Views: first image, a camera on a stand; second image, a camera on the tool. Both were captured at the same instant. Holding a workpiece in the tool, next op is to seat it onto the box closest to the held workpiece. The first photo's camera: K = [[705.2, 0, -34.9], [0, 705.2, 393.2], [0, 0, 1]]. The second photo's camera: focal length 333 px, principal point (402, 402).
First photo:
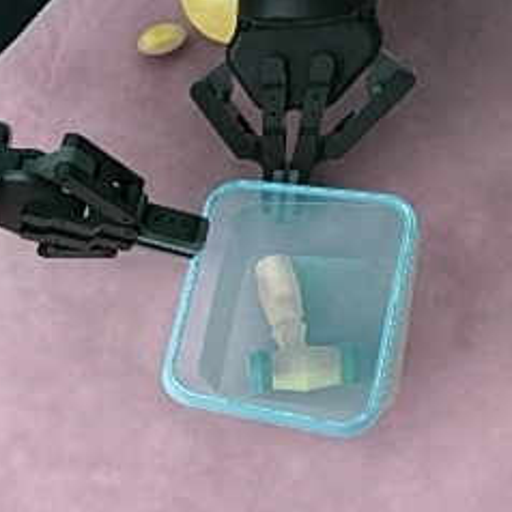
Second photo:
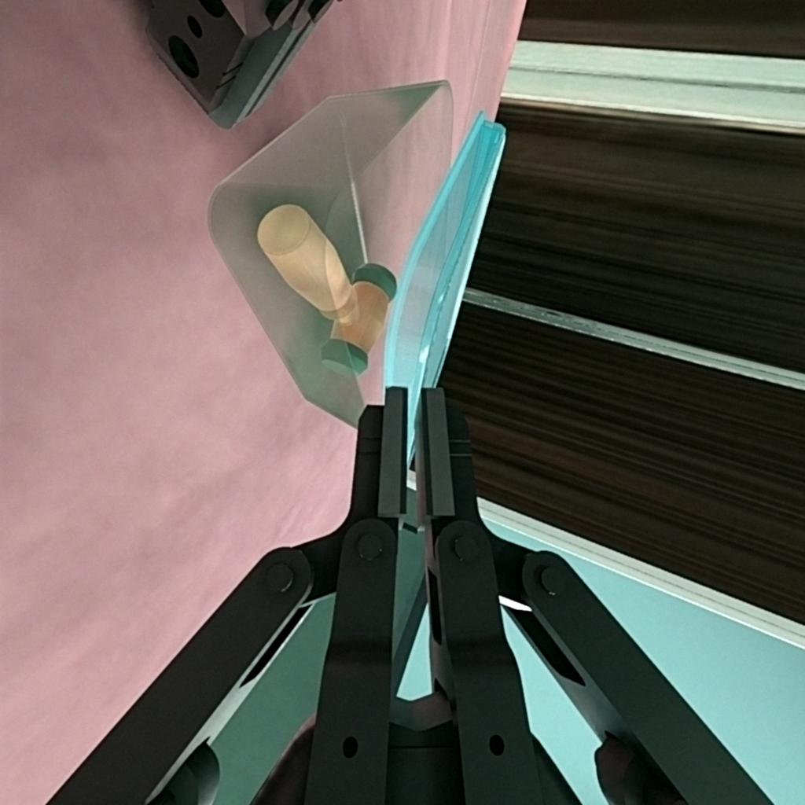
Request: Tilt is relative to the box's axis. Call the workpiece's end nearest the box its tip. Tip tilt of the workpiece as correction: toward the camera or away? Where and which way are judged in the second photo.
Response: As correction, the tip should be tilted 8° away from the camera.

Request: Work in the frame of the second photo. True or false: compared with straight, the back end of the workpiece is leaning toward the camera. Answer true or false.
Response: false

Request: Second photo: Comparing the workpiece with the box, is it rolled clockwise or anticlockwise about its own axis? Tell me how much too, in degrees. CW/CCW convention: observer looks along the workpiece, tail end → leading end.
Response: 2 deg clockwise

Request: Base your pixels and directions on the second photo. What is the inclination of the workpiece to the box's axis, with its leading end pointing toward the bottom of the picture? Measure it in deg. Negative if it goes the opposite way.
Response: -1

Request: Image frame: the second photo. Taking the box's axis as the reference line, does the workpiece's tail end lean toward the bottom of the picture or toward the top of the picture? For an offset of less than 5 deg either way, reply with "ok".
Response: ok

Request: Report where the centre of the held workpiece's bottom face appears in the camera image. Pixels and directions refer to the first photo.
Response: (285, 302)

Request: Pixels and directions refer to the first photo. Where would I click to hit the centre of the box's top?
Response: (307, 300)

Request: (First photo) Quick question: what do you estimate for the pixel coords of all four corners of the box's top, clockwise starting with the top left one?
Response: (233, 200), (426, 206), (396, 421), (191, 391)

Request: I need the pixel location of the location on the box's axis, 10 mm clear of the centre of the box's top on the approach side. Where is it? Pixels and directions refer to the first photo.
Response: (308, 292)

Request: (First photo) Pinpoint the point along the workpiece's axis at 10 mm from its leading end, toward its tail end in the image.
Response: (287, 296)

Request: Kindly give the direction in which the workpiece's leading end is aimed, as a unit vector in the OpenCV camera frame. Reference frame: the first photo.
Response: [0.32, 0.23, 0.92]

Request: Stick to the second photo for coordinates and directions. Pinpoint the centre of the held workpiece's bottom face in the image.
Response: (423, 334)

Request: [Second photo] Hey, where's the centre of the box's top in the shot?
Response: (407, 298)

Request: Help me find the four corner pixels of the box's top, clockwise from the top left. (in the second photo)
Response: (455, 63), (440, 321), (376, 450), (304, 224)

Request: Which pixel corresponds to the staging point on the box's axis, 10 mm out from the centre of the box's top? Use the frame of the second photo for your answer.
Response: (427, 303)

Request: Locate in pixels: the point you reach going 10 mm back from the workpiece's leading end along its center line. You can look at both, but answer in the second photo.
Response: (444, 340)

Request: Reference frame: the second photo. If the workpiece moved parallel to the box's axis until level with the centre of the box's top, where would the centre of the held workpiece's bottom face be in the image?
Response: (399, 327)

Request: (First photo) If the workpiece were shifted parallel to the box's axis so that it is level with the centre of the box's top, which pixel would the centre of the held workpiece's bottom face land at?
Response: (285, 312)
